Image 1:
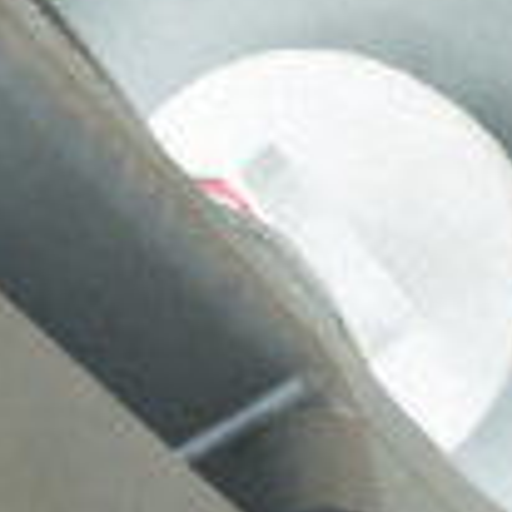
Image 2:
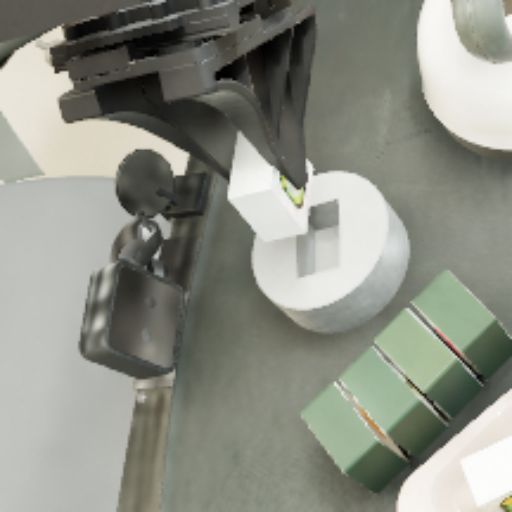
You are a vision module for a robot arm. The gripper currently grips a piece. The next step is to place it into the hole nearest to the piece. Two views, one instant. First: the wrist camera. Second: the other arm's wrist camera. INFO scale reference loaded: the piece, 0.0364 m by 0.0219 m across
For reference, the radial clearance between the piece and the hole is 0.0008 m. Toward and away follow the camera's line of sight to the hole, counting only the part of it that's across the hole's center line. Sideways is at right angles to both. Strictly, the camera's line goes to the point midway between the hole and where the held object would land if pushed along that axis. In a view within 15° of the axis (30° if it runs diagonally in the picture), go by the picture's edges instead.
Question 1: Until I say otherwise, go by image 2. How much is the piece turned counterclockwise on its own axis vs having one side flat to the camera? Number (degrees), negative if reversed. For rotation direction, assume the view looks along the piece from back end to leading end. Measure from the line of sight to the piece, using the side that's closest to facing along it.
-35

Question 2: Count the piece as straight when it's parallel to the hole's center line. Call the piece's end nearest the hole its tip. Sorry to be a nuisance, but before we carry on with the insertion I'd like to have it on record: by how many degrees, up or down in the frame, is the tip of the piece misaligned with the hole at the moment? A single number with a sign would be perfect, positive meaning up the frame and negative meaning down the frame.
-3°

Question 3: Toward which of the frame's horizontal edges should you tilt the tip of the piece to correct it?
Toward the top edge

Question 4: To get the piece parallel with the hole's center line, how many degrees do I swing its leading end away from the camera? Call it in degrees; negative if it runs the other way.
3

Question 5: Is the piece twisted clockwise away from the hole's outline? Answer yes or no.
Yes

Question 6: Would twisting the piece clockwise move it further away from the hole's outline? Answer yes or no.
Yes
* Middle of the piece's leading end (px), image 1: [230, 287]
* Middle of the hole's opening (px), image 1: [293, 272]
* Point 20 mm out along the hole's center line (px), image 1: [254, 279]
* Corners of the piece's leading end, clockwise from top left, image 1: [100, 228], [209, 135], [373, 352], [252, 441]
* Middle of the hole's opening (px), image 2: [317, 237]
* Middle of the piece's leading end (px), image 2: [289, 204]
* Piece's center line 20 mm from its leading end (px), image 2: [270, 180]
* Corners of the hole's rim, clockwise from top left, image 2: [296, 210], [339, 198], [340, 266], [296, 278]
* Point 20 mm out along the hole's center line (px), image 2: [299, 217]
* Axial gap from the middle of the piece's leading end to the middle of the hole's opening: 31 mm
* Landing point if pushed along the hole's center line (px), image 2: [318, 236]
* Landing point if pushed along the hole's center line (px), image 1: [295, 275]
